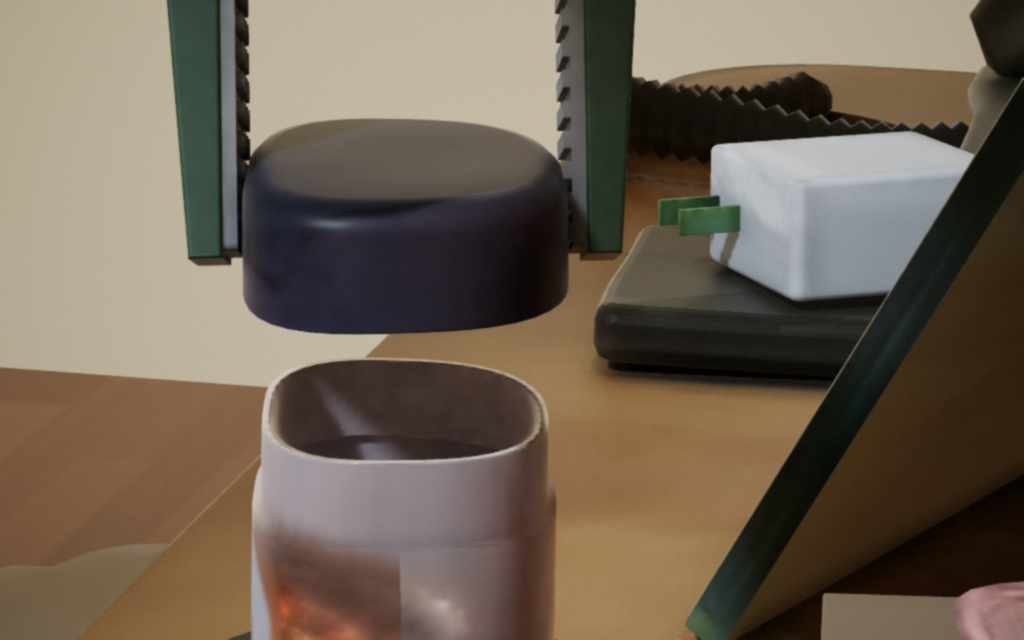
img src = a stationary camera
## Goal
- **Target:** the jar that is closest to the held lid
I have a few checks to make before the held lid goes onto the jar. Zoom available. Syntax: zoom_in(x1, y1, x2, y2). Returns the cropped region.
zoom_in(130, 40, 710, 620)
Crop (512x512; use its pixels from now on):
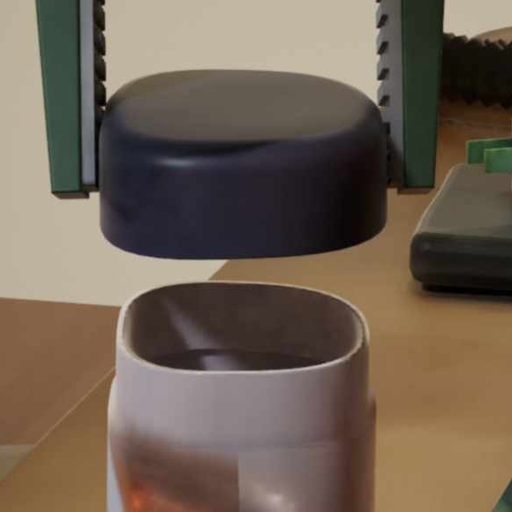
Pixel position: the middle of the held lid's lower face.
(244, 211)
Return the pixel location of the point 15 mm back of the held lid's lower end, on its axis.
(244, 119)
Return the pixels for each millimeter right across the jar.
6.2
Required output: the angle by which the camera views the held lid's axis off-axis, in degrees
75.7°
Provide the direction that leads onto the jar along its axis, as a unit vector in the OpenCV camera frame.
[-0.01, 0.97, 0.25]
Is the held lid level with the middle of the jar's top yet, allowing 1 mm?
No
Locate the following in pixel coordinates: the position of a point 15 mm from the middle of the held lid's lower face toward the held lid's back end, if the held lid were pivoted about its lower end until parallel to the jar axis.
(244, 118)
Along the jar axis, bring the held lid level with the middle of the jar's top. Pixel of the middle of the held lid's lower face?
(243, 331)
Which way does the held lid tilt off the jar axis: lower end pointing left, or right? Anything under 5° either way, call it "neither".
neither
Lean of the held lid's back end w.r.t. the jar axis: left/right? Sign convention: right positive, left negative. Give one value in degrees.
-0.4
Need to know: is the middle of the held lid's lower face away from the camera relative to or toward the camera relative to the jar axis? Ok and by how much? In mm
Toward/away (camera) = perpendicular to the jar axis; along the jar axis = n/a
Toward, 4 mm
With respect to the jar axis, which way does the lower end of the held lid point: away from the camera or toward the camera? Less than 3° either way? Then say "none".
none
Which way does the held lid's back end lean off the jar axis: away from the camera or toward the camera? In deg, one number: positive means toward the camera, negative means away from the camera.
0.5
